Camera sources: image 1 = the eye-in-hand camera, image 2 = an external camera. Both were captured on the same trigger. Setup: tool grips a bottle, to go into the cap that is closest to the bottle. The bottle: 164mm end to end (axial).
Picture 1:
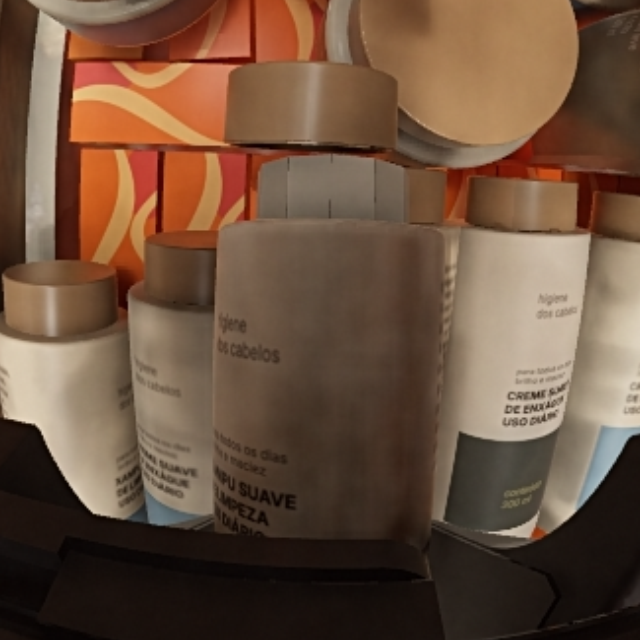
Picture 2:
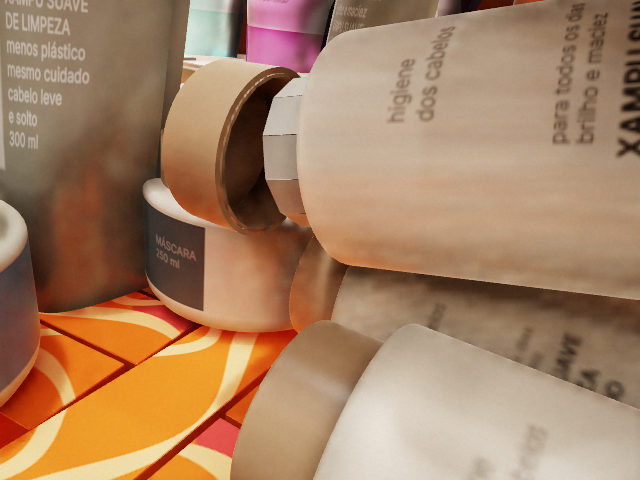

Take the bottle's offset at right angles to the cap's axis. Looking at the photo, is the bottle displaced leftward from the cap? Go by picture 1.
No

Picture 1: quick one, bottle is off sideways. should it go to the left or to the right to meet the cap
to the left

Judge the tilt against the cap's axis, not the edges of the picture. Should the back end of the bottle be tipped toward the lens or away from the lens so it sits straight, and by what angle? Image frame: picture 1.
Away from the lens, 12.7°

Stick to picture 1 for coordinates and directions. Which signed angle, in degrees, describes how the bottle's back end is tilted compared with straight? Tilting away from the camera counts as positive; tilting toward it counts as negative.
-12.7°
